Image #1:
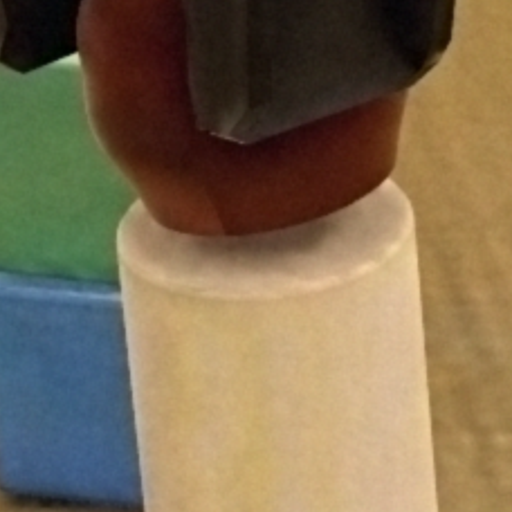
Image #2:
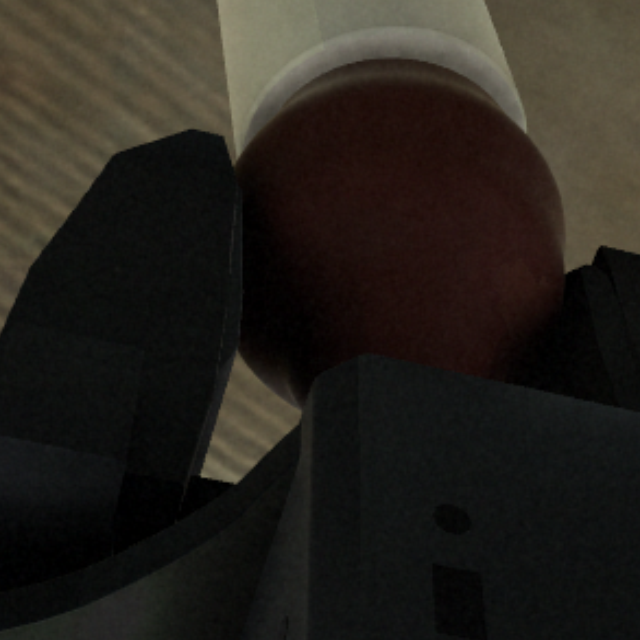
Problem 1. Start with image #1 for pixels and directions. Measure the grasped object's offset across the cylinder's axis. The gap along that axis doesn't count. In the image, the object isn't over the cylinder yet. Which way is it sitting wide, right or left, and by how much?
Right, 1.1 mm
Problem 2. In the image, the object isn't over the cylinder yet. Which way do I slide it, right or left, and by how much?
Left, 1.1 mm
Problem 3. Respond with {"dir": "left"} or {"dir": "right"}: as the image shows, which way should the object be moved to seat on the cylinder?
{"dir": "left"}
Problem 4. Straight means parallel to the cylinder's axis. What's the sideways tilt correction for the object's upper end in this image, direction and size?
Right, 7°
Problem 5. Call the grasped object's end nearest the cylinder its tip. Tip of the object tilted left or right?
Right
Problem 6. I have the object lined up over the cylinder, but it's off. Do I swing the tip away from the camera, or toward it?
Away from the camera.
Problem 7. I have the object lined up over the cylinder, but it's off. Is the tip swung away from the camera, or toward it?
Toward the camera.
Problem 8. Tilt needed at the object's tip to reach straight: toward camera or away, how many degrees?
Away, 4°
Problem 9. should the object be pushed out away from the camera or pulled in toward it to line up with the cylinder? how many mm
pulled in toward the camera, 1.3 mm
